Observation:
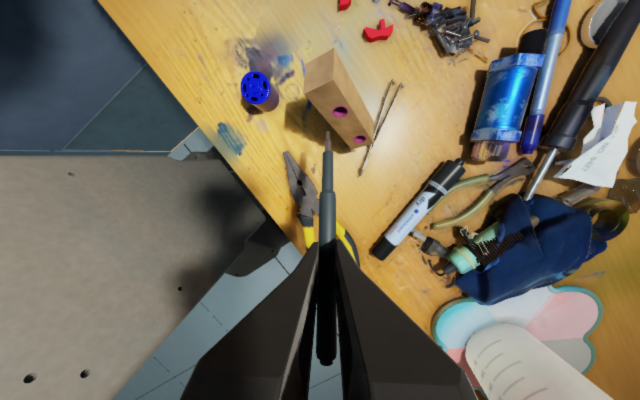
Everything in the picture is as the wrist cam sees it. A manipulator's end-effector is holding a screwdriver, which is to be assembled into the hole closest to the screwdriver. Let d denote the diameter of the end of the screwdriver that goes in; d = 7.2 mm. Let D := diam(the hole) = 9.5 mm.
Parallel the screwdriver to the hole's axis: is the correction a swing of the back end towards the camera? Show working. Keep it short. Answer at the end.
If it were straight, the screwdriver would be seen about 55° from end-on
It's seen about 53° from end-on
Its back end leans 55 - 53 = 2° towards the camera, so its leading end points away from the camera
Answer: No
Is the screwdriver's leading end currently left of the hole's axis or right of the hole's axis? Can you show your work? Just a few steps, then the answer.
Leading end at [328, 131], hole at [340, 111]
Gap along the axis ≈ 11.7 mm
Pushed straight in, it lands at [328, 117]
Its miss has a component of 11.6 px left
Scale that way ≈ 1.42 px/mm
Offset = 11.6 / 1.42 = 8.2 mm
Answer: Left
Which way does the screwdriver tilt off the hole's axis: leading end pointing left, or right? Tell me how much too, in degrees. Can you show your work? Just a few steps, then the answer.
Leading end at [328, 131]
50 mm back along its center line: [327, 198]
If it were straight, that would be at [325, 199]
The difference has a component of 2.0 px right
At about 1.58 px/mm, that's 2.0 / 1.58 = 1.3 mm
Its back end leans asin(1.3 / 50) = 1° that way, so its leading end points left
Answer: Left, 1°
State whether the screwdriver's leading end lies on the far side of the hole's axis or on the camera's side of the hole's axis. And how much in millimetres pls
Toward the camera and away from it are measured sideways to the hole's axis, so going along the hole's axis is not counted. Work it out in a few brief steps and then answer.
Leading end at [328, 131], hole at [340, 111]
Gap along the axis ≈ 11.7 mm
Pushed straight in, it lands at [328, 117]
Its miss has a component of 5.5 px away from the camera
Scale that way ≈ 0.98 px/mm
Offset = 5.5 / 0.98 = 5.6 mm
Answer: Far side, 5.6 mm
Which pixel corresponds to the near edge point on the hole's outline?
[340, 106]
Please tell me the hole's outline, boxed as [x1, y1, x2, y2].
[333, 106, 347, 116]
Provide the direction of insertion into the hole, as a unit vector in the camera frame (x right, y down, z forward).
[0.04, -0.96, 0.27]
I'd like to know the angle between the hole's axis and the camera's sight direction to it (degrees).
50°
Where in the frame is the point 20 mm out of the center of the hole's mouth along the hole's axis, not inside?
[339, 137]
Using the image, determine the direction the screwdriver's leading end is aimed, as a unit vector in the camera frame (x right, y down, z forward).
[0.02, -0.95, 0.31]
